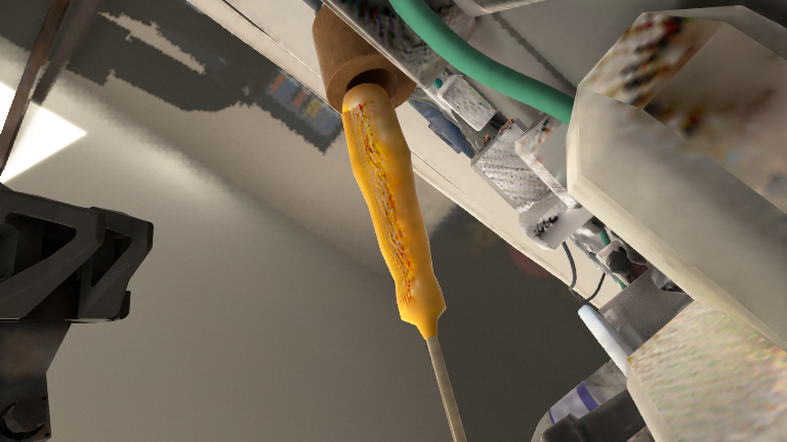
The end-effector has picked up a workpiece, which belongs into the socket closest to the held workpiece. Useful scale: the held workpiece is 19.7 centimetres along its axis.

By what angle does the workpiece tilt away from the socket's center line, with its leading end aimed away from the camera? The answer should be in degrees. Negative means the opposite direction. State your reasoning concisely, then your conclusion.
If it were straight, the workpiece would be seen about 52° from end-on
It's seen about 48° from end-on
Its rear end leans 52 - 48 = 4° nearer to the camera, so its leading end points further from the camera
Final answer: 4
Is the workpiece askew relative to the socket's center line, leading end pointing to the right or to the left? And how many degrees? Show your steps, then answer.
Leading end at [363, 94]
50 mm back along its center line: [391, 198]
If it were straight, that would be at [393, 202]
The difference has a component of 0.4 px to the left
At about 2.78 px/mm, that's 0.4 / 2.78 = 0.1 mm
Its rear end leans asin(0.1 / 50) = 0° that way
Final answer: 0°
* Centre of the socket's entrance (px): [373, 88]
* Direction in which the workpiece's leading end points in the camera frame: [-0.23, -0.87, 0.43]
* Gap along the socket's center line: 1.6 mm
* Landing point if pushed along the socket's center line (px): [362, 90]
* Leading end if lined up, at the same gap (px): [373, 91]
